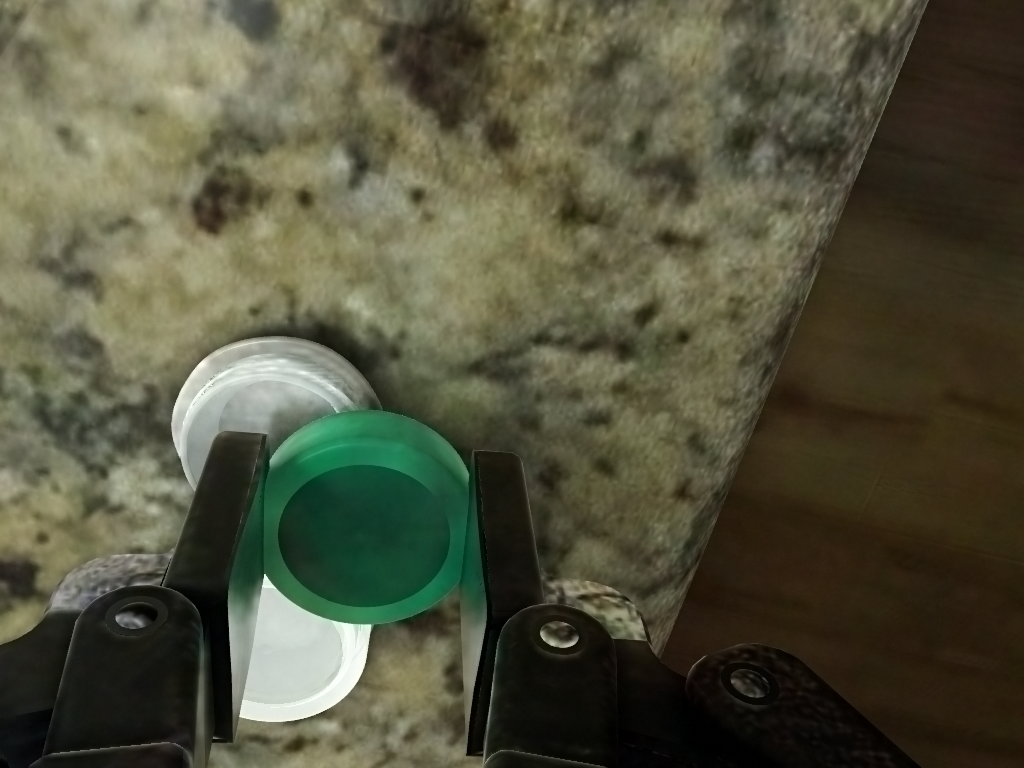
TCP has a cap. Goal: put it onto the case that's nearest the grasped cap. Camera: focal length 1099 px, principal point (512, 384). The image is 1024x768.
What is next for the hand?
Swing the cap's back end 3° left, pivoting on its leading end. Shift the cap 15 mm left and 2 mm to the near side. Then slide it straight on.
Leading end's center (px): (367, 502)
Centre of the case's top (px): (273, 457)
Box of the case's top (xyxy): [178, 373, 366, 535]
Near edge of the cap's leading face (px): (394, 411)
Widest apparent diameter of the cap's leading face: 214 px
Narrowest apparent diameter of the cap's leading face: 180 px
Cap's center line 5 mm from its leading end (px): (366, 521)
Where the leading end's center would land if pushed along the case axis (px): (369, 496)
